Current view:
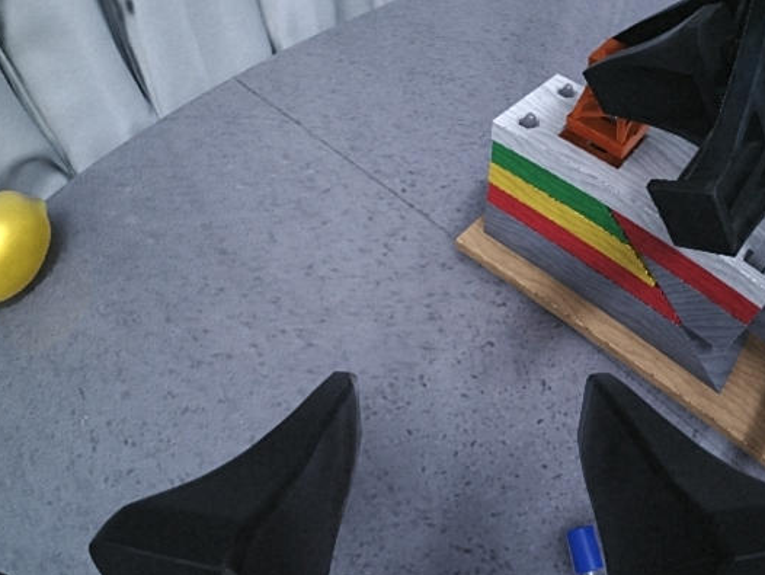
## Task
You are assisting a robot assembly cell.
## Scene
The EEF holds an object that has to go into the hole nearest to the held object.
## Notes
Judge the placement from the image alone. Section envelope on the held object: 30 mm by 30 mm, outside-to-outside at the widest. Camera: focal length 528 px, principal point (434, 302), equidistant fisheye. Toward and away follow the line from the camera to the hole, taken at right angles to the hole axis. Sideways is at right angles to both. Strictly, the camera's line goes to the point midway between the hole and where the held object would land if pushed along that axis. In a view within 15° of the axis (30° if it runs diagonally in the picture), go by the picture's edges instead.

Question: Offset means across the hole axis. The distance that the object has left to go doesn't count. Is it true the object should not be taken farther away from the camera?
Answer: Yes
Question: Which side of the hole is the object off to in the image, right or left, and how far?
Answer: Right, 2.3 mm
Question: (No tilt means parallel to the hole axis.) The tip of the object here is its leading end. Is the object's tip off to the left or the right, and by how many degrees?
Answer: The right, 7°
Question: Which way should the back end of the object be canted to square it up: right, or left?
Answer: It should be canted right.
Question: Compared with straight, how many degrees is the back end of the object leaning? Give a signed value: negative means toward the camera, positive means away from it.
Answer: -10°
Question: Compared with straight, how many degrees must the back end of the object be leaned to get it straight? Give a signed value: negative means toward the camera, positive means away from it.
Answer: +10°
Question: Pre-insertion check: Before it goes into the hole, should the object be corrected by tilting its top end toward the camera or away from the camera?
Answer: Its top end should be tilted 10° away from the camera.
